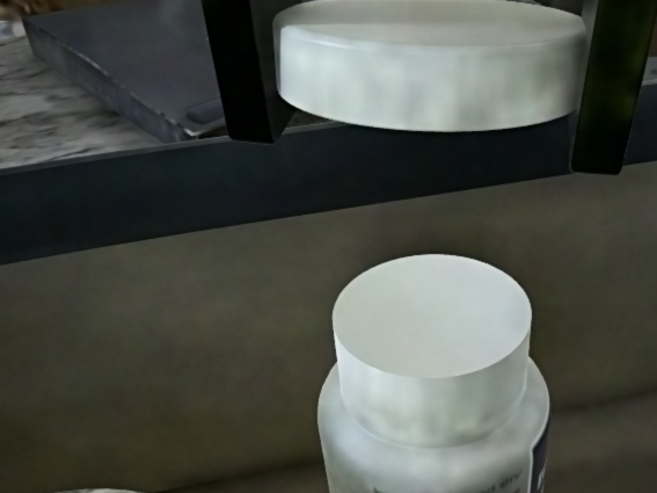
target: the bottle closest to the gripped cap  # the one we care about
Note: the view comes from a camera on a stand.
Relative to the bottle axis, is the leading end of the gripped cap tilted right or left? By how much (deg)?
left, 3°

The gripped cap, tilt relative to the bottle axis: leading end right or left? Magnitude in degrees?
left, 3°

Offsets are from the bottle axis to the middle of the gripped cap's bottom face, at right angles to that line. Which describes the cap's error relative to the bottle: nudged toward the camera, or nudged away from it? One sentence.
It's nudged toward the camera.

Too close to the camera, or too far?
Too close.

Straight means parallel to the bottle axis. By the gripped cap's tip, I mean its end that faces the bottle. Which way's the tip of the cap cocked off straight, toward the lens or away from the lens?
Toward
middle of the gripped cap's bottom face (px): (431, 86)
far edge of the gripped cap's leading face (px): (430, 55)
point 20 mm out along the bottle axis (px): (430, 225)
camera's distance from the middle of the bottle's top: 14.6 cm
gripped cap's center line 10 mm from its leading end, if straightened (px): (430, 21)
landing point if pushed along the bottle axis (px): (435, 337)
